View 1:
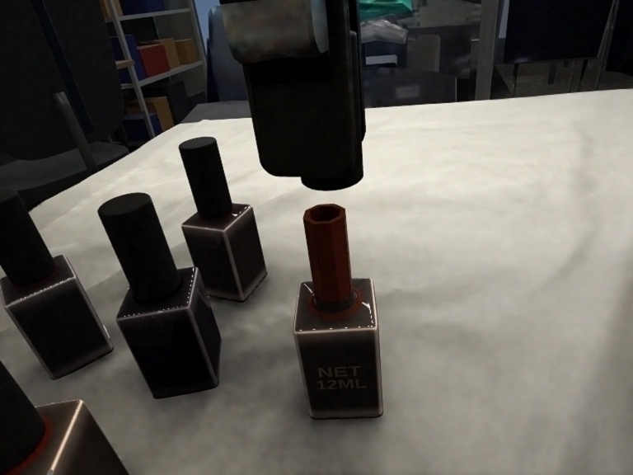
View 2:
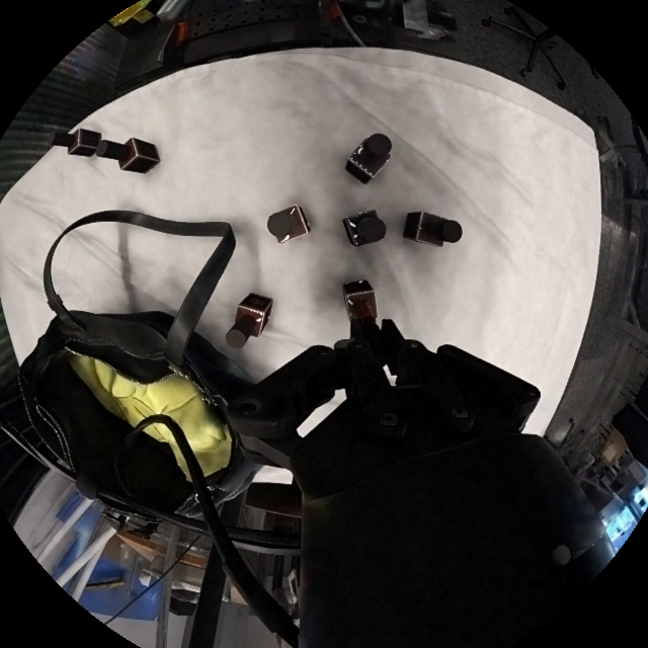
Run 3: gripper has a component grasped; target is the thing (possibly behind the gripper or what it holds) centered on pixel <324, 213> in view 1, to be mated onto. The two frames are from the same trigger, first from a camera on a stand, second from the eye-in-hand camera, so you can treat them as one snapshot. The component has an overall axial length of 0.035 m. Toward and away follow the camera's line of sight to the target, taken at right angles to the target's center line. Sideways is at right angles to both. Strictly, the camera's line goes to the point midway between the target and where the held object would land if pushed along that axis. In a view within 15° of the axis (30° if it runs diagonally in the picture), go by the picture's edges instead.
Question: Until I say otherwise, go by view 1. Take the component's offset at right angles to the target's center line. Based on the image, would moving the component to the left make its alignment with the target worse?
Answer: No

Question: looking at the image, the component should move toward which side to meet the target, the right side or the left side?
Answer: the left side

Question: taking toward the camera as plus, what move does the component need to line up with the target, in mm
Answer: -2.2 mm
